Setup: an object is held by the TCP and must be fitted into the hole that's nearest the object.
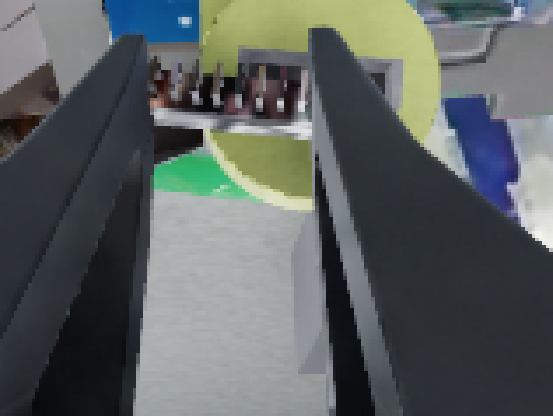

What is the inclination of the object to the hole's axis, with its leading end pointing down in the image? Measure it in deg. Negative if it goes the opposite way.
6

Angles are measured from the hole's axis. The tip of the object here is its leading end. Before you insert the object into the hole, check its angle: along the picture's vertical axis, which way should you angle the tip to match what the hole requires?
Up

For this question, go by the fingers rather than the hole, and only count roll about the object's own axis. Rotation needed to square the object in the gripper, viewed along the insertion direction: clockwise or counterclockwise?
Counterclockwise

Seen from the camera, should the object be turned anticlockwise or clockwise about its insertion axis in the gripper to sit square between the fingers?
Anticlockwise

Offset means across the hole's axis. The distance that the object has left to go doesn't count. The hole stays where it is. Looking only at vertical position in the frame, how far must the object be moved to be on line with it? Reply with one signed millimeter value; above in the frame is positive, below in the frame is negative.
+9.8 mm

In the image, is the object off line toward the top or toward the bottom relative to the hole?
Toward the bottom

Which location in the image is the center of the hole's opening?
(319, 79)

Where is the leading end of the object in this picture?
(232, 114)

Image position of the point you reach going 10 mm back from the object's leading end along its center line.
(229, 91)

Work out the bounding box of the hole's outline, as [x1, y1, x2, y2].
[244, 51, 392, 107]

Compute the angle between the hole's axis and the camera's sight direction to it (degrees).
12

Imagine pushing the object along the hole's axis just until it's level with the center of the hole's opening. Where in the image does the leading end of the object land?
(234, 142)

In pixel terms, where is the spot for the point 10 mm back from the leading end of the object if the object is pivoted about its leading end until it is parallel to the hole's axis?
(231, 100)
